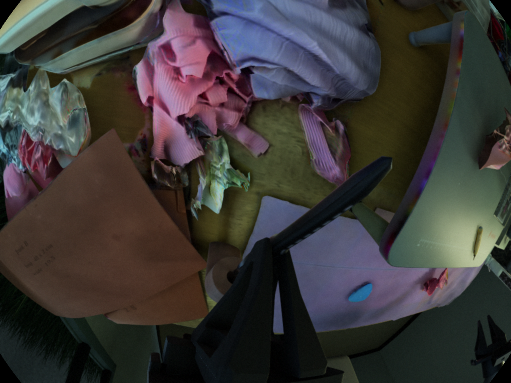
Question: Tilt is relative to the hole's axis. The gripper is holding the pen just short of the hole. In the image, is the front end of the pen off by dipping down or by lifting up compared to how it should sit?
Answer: up
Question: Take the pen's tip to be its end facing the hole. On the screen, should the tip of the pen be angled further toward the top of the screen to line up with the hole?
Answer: No
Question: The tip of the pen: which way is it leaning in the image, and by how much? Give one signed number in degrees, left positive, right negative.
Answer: 3.1°
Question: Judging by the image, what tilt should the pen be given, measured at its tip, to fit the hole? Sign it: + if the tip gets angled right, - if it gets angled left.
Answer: 3.1°
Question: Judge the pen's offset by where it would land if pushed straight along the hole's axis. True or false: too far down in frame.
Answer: False
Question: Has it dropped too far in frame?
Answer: No
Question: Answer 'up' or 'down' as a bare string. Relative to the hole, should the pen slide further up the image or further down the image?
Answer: down
